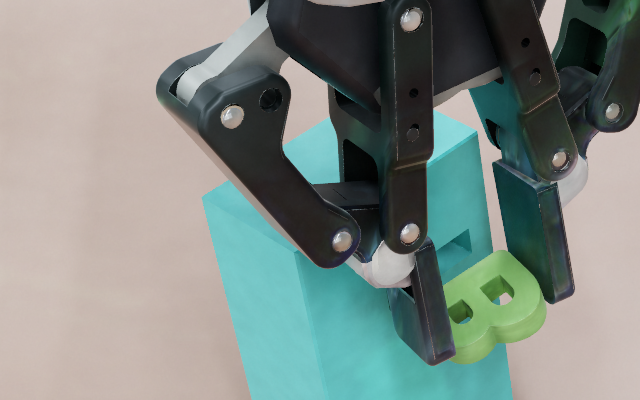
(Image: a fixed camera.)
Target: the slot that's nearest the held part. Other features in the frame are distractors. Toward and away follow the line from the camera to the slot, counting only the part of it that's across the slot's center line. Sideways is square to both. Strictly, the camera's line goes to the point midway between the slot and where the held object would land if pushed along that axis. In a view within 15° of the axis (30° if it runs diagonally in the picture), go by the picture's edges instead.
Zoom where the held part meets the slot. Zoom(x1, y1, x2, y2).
zoom(320, 160, 560, 400)
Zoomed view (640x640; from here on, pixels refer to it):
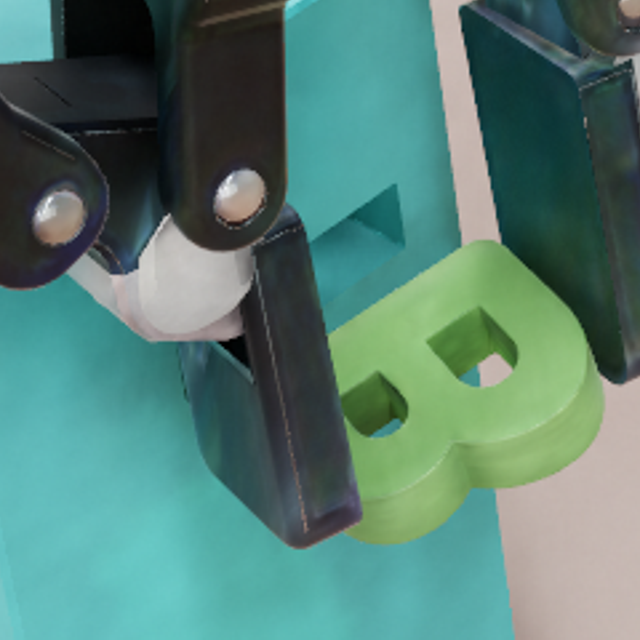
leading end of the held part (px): [374, 333]
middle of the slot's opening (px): [292, 291]
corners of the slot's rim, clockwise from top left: [174, 336], [396, 181], [406, 247], [186, 403]
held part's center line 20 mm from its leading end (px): [477, 450]
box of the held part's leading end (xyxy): [242, 230, 503, 436]
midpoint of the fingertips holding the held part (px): [426, 417]
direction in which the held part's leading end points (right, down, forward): [-0.46, -0.55, 0.70]
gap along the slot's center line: 13 mm
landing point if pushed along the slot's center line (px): [285, 282]
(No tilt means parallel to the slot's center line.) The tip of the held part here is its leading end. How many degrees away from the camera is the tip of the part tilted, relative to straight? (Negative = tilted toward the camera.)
5°
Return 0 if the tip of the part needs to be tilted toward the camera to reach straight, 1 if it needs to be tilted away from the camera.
0
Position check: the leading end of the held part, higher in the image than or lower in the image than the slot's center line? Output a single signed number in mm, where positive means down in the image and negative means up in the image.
0
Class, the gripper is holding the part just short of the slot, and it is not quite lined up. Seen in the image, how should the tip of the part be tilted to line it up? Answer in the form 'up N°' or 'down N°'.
down 15°
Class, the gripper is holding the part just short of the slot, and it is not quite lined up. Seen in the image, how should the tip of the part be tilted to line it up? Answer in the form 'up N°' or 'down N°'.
down 15°
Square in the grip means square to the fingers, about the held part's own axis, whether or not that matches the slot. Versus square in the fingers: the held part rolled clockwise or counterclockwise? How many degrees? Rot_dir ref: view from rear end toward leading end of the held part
counterclockwise, 13°
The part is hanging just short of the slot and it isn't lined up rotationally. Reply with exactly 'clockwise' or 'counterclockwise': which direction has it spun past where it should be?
counterclockwise
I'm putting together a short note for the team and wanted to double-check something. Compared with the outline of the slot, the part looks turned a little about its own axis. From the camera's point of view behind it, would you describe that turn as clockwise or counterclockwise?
Counterclockwise
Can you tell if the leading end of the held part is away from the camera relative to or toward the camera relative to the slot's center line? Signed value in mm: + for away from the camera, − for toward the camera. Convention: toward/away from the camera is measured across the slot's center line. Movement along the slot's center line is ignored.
-2
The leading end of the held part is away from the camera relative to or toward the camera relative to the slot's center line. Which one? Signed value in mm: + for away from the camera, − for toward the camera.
-2
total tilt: 15°
